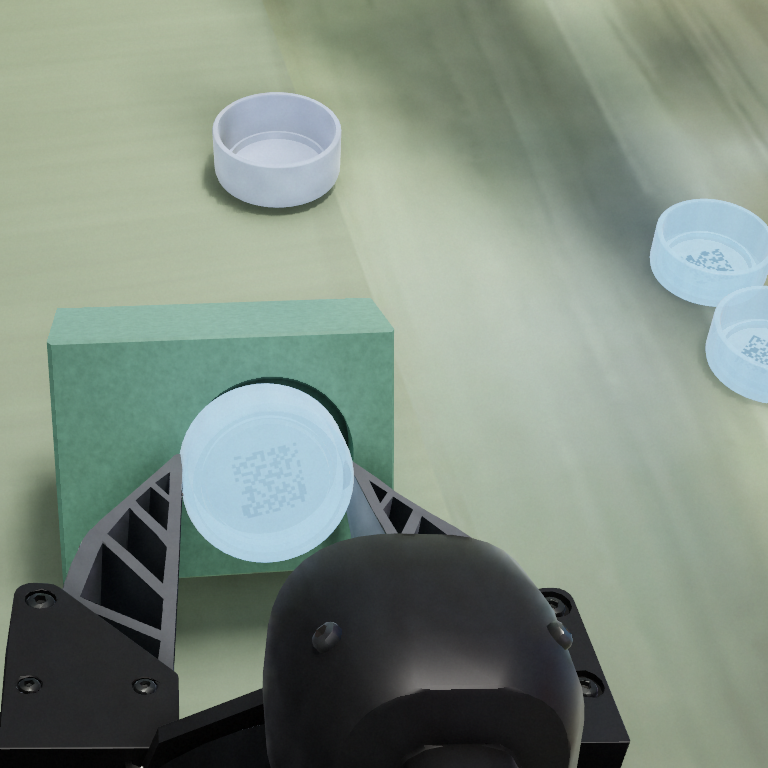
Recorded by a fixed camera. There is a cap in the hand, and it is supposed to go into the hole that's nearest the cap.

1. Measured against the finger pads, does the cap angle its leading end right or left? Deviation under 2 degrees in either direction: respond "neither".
neither
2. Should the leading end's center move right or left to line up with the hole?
Right
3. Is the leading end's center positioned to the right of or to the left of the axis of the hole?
Left
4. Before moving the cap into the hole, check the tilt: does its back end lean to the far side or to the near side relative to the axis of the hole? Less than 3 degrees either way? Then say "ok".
ok
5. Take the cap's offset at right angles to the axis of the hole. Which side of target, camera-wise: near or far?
Near.
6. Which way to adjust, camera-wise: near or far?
Far.
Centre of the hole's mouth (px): (270, 457)
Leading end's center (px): (263, 463)
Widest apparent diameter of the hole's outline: 169 px
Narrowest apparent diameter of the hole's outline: 158 px
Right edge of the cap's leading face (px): (343, 441)
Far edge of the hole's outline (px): (289, 533)
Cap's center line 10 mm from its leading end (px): (268, 480)
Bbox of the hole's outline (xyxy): [185, 376, 353, 536]
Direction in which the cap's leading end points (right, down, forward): [-0.18, -0.27, 0.95]
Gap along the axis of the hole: 3.8 mm
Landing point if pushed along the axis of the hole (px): (261, 457)
